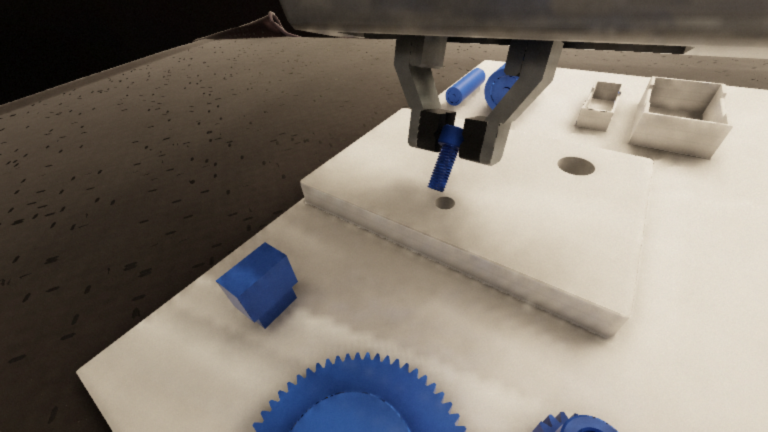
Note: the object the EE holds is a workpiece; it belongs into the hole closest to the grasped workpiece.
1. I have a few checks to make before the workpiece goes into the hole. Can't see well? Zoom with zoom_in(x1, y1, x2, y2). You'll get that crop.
zoom_in(360, 110, 490, 240)
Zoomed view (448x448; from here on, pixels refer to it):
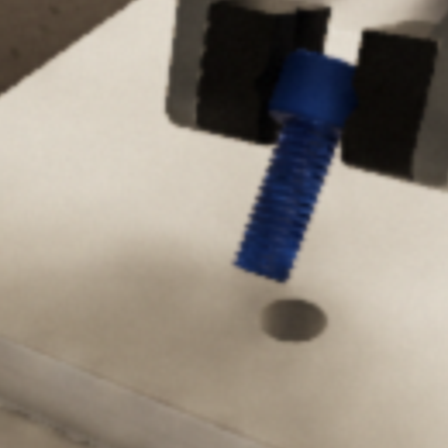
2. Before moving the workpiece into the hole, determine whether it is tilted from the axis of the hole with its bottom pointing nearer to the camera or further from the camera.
Nearer
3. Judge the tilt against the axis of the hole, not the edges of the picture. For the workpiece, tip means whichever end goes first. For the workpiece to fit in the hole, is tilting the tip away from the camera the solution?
Yes
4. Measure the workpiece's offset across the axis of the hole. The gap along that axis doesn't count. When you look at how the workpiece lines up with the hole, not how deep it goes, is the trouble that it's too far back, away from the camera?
Yes
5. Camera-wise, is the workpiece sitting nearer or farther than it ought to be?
farther
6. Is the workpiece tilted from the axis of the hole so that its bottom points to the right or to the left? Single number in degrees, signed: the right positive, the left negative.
-17
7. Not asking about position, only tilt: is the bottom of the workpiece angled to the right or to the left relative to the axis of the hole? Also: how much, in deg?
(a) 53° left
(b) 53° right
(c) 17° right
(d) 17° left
d
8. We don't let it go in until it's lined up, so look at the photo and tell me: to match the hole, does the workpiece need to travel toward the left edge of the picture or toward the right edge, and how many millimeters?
Toward the right edge, 5 mm
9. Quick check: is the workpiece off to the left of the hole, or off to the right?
It's off to the left.
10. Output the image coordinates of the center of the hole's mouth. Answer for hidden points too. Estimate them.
x=292, y=319
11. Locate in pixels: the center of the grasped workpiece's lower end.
x=259, y=274
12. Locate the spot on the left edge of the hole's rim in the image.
x=258, y=317
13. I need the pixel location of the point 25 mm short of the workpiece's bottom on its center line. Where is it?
x=325, y=93
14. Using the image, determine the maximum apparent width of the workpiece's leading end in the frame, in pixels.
62 px
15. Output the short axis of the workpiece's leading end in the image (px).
2 px
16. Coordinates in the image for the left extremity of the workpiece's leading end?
x=230, y=264
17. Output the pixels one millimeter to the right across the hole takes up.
7.6
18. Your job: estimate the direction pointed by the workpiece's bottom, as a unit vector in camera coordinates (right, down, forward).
[-0.33, 0.94, 0.10]
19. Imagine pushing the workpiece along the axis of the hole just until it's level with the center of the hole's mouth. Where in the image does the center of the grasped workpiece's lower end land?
x=258, y=306
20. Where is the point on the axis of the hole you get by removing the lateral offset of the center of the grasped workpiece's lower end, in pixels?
x=294, y=287
